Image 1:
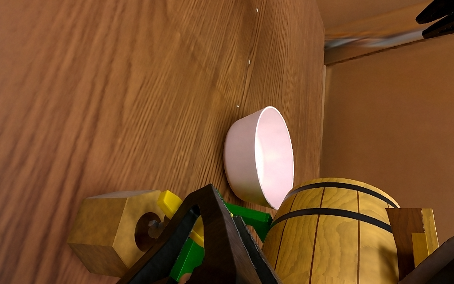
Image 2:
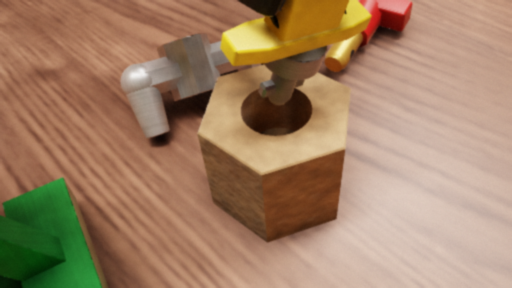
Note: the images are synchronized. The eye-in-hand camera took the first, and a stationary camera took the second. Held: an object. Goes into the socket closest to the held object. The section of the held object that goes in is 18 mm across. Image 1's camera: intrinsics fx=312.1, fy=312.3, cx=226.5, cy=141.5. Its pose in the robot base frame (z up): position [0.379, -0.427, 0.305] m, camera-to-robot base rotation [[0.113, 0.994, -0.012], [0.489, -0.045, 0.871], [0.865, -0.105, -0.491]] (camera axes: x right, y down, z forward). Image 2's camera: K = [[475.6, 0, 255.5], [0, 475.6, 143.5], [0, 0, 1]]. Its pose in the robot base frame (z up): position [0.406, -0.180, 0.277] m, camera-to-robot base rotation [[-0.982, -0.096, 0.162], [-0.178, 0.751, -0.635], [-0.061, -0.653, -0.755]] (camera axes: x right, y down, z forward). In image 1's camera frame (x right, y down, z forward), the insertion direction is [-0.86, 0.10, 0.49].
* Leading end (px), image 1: (151, 232)
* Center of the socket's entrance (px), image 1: (149, 232)
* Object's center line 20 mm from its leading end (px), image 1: (176, 224)
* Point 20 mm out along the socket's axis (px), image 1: (175, 233)
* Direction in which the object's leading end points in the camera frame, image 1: [-0.83, 0.35, 0.44]
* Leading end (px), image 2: (277, 98)
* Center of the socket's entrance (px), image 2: (276, 109)
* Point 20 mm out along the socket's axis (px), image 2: (274, 61)
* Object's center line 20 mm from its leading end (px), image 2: (292, 53)
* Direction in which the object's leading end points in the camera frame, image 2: [-0.18, 0.58, 0.79]
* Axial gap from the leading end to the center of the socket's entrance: 3.2 mm
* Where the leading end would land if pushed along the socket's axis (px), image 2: (277, 105)
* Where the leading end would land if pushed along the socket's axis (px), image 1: (147, 232)
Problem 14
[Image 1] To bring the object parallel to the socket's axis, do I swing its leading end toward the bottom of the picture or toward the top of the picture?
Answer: Up
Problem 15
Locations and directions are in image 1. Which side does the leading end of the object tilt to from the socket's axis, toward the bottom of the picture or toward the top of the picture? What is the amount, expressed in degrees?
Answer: 14 deg down
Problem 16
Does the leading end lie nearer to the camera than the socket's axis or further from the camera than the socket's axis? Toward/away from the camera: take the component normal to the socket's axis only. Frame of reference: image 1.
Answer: Nearer
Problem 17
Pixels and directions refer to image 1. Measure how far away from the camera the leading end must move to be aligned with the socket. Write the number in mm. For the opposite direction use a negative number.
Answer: 1.5
